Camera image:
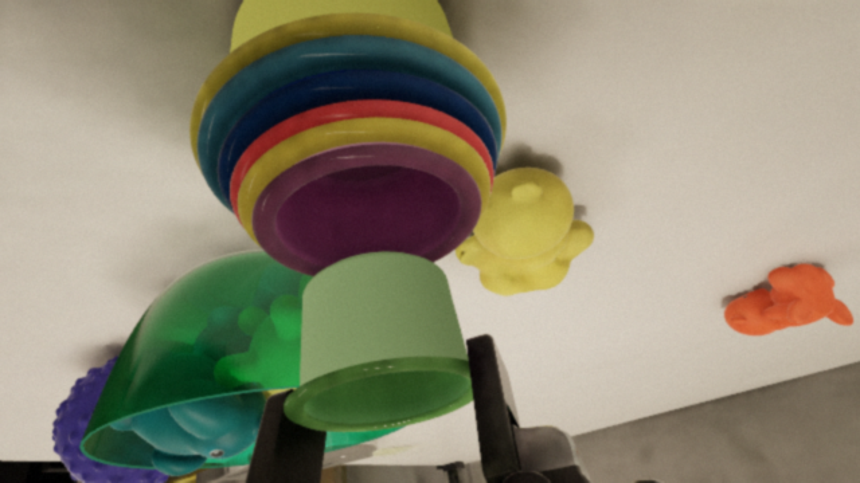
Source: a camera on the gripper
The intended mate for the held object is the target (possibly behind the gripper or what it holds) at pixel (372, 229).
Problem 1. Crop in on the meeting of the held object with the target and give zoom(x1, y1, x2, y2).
zoom(110, 80, 470, 440)
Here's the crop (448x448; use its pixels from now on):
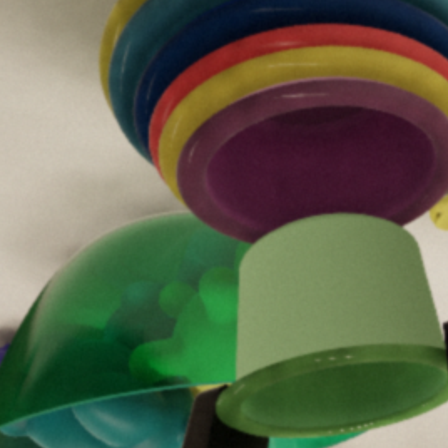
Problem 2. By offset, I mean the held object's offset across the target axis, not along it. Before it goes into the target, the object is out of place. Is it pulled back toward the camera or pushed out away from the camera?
Pushed out
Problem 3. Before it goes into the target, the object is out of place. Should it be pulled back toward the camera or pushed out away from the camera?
Pulled back
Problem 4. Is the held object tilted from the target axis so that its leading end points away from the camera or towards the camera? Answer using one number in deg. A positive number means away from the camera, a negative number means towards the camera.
3
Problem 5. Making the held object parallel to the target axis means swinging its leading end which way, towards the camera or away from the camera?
Towards
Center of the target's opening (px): (325, 186)
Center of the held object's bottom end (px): (330, 257)
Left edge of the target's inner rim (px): (205, 200)
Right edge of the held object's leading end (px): (414, 246)
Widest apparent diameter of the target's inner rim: 239 px
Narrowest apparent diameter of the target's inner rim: 132 px
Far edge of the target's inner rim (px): (332, 241)
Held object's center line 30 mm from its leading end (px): (344, 373)
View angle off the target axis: 57 degrees
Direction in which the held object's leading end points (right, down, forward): [-0.16, -0.81, 0.56]
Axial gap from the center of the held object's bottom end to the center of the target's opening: 0.16 cm
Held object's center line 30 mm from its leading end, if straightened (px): (345, 375)
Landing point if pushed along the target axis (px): (330, 251)
